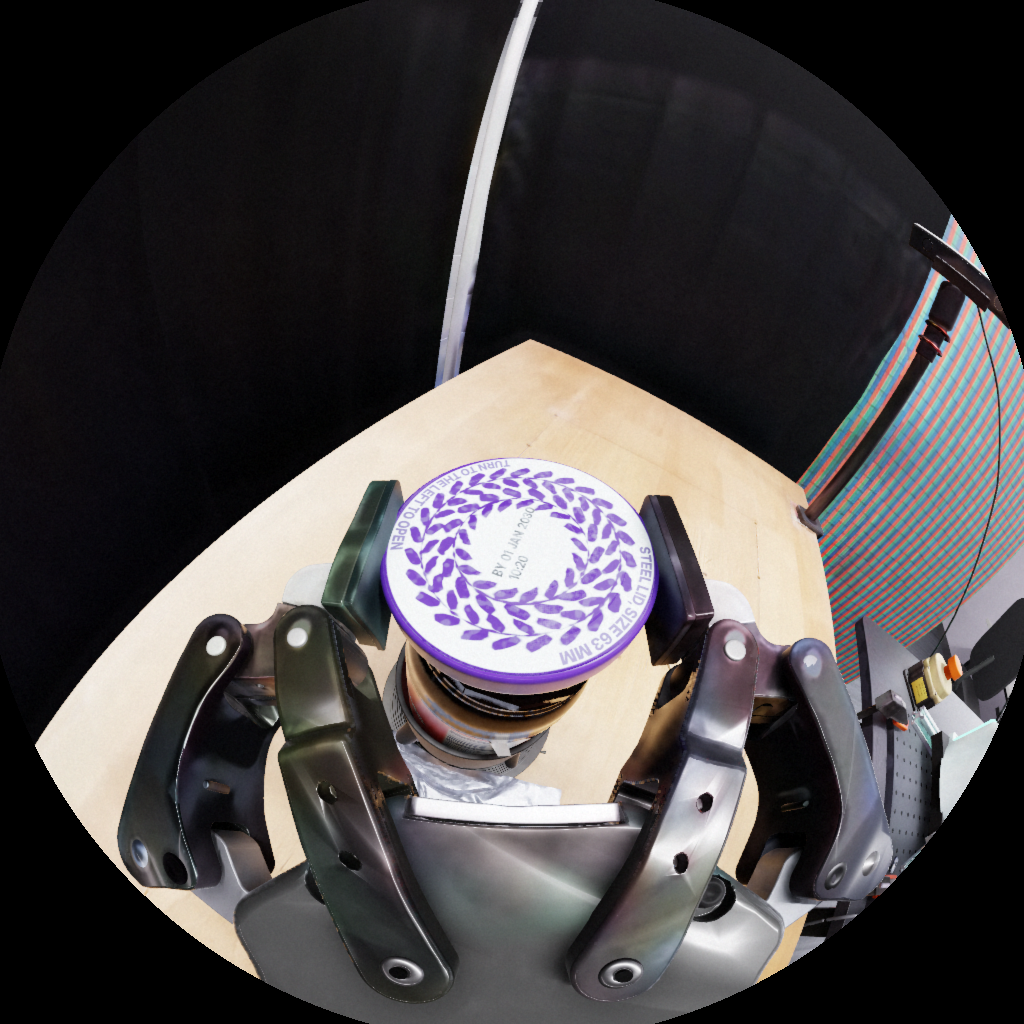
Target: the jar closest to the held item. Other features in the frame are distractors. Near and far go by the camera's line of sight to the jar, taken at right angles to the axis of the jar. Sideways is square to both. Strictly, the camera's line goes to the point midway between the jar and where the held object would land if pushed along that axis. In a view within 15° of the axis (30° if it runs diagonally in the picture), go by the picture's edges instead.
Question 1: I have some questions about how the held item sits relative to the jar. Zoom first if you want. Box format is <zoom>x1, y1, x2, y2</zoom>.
<zoom>390, 370, 850, 830</zoom>
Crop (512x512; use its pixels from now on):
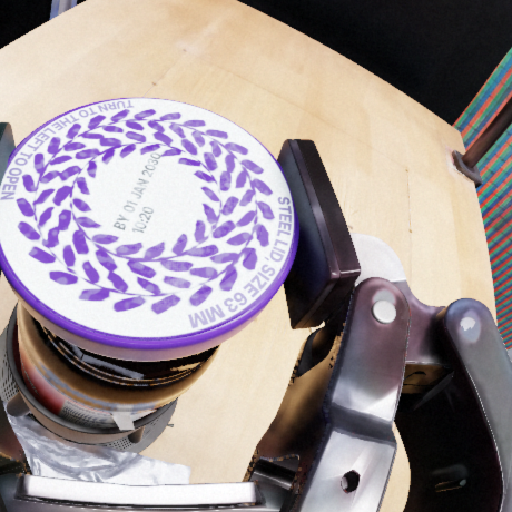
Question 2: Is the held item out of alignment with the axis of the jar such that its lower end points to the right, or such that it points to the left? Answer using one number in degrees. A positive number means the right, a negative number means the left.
+11
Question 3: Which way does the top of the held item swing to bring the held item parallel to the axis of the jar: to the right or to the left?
right
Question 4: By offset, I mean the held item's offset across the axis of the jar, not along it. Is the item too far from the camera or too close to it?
Too close to the camera, by 2.7 mm.
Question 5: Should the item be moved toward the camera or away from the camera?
away from the camera
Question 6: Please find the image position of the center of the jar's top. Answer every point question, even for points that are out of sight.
(144, 268)
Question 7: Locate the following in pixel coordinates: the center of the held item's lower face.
(144, 219)
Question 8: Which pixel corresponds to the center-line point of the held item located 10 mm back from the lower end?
(146, 191)
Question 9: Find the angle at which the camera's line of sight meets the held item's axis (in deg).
36°
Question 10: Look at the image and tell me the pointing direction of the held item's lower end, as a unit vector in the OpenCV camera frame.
[-0.03, 0.71, 0.71]
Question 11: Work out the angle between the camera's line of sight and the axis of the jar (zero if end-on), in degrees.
31°
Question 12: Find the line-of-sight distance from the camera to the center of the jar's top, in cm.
11.3 cm
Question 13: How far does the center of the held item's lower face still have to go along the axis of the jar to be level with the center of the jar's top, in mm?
24.0 mm
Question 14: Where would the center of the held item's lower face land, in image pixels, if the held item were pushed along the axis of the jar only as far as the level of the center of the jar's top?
(123, 268)
